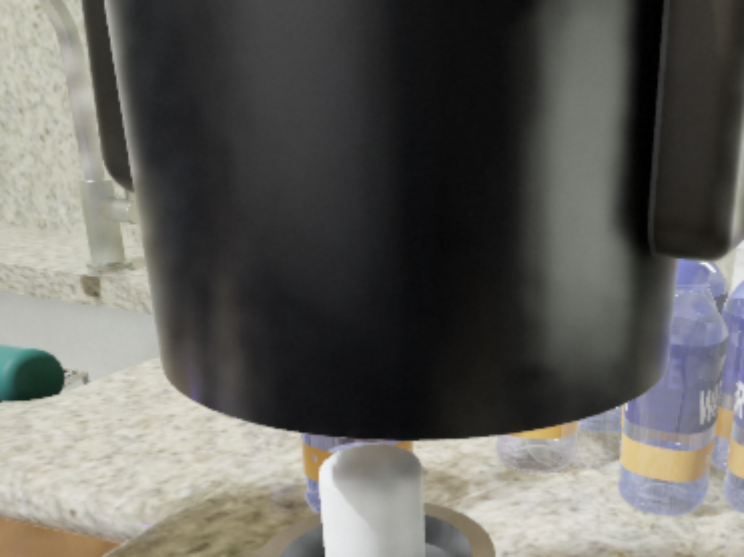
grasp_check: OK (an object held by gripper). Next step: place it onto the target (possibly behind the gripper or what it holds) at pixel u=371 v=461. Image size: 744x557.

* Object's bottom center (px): (435, 342)
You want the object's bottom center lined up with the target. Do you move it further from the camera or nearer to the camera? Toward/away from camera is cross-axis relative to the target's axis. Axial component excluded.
Further
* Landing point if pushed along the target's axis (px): (437, 480)
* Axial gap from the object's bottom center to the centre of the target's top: 17.0 mm
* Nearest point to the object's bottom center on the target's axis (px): (364, 327)
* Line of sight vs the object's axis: 71.8°
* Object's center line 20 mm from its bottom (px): (431, 152)
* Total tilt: 0.2°
